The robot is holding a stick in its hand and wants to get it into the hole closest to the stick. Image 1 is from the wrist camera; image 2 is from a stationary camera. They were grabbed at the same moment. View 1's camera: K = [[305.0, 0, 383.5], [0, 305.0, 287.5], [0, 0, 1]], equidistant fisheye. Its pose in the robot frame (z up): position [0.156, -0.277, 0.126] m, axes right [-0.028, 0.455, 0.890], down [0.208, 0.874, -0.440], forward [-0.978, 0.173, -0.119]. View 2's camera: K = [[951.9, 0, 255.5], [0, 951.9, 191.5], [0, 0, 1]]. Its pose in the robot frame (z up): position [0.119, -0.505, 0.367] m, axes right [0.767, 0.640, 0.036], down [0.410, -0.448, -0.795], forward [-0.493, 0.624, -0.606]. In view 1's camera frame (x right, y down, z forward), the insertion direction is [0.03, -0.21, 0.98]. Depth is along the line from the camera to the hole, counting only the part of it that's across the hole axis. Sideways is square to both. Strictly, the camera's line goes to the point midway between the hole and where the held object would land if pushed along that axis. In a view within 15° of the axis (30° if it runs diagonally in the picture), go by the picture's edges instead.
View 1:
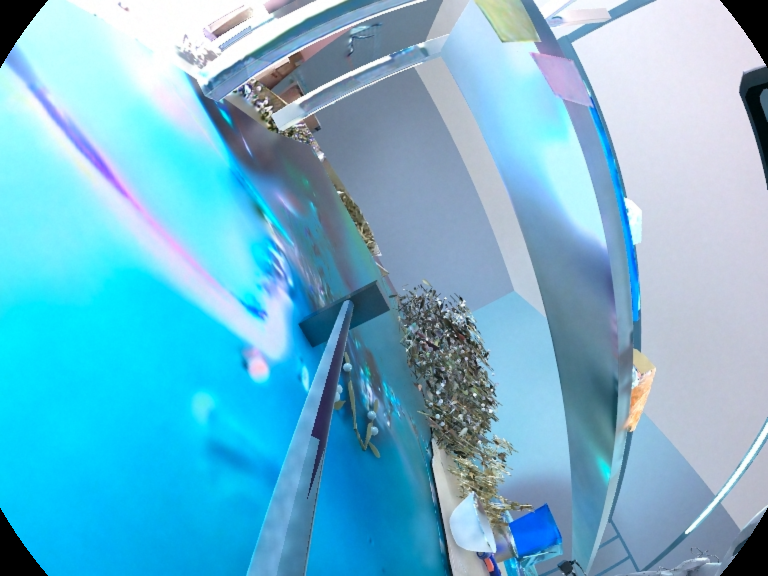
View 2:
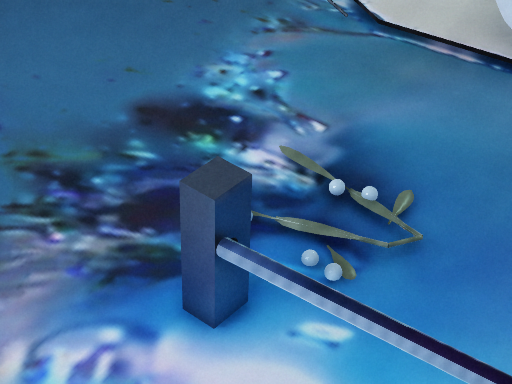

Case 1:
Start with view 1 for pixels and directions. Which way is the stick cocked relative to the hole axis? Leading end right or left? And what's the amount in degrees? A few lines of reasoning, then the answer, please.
Leading end at (348, 305)
50 mm back along its center line: (344, 319)
If it were straight, that would be at (339, 322)
The difference has a component of 3.0 px right
At about 1.28 px/mm, that's 3.0 / 1.28 = 2.3 mm
Its rear end leans asin(2.3 / 50) = 3° that way, so its leading end points left
Final answer: Left, 3 deg
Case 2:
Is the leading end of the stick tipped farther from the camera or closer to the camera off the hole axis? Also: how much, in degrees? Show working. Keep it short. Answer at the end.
Leading end at (348, 305)
50 mm back along its center line: (344, 319)
If it were straight, that would be at (339, 322)
The difference has a component of 4.7 px closer to the camera
At about 1.2 px/mm, that's 4.7 / 1.2 = 3.9 mm
Its rear end leans asin(3.9 / 50) = 4° that way, so its leading end points farther from the camera
Final answer: Farther, 4 deg
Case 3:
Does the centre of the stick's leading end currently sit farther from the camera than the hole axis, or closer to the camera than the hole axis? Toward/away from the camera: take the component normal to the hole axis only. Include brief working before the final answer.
View 1: leading end at (348, 305), hole at (346, 312)
View 2: leading end at (223, 246), hole at (229, 248)
Let g be the gap along the axis, d the offset away from view 1's camera, and s the offset to the right in view 1
s ≈ -1.8 mm
In view 1 it looks -6.9 mm out along the axis: 0.32 g + 0.95 d + 0.01 s = -6.9
In view 2 it looks -3.3 mm out along the axis: 0.87 g + 0.48 d + 0.06 s = -3.3
Solving: g = 0.4 mm, d = -7.4 mm
Final answer: Closer
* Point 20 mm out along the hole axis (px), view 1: (343, 319)
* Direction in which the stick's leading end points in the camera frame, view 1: [-0.05, -0.16, 0.99]
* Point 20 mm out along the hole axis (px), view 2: (260, 266)
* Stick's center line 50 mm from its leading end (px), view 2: (301, 285)
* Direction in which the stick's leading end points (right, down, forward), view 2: [-0.76, -0.34, 0.55]
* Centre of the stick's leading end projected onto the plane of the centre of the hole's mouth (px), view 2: (222, 246)
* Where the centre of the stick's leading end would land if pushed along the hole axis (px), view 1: (348, 305)
